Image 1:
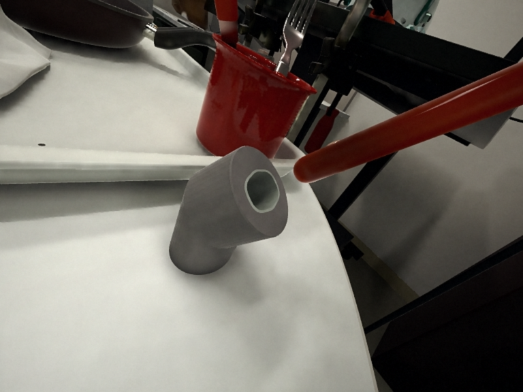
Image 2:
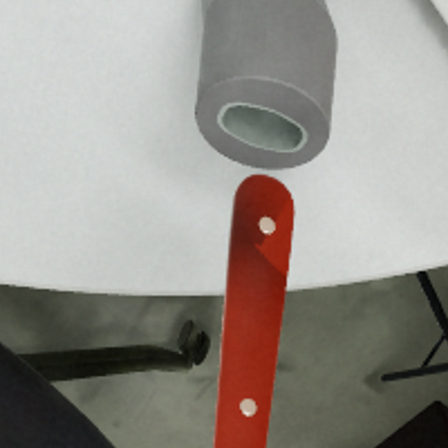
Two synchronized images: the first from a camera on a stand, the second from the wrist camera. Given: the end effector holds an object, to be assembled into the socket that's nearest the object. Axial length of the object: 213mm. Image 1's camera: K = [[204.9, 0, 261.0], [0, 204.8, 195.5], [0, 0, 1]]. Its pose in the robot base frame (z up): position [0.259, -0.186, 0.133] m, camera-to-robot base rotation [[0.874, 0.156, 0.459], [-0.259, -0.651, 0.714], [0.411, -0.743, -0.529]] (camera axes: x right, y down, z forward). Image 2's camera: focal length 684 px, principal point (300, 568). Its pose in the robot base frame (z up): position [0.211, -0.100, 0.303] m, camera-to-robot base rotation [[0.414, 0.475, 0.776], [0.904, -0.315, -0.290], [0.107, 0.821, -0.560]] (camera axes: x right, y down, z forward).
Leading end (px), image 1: (295, 173)
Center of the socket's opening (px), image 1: (264, 189)
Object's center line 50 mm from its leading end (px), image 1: (475, 101)
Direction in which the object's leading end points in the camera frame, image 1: [-0.79, 0.30, 0.53]
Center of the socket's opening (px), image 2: (262, 128)
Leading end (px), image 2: (266, 177)
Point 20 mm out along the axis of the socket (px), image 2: (256, 198)
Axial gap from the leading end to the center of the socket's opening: 14.1 mm
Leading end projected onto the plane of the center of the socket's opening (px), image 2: (271, 129)
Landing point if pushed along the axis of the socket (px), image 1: (265, 185)
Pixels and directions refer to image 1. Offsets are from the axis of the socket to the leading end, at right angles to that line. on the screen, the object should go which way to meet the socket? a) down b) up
a
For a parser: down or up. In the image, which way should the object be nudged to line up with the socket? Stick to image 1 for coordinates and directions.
down
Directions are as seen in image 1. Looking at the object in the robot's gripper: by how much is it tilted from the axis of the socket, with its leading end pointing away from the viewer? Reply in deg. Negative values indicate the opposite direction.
0.7
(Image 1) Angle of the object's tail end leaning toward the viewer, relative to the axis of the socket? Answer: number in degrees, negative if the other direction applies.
0.7
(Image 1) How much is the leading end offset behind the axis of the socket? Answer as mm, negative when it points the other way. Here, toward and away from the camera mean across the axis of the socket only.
2.0
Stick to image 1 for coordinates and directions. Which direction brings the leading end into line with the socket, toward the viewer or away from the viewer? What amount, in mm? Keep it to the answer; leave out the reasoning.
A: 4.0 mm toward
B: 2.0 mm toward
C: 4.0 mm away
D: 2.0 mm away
B
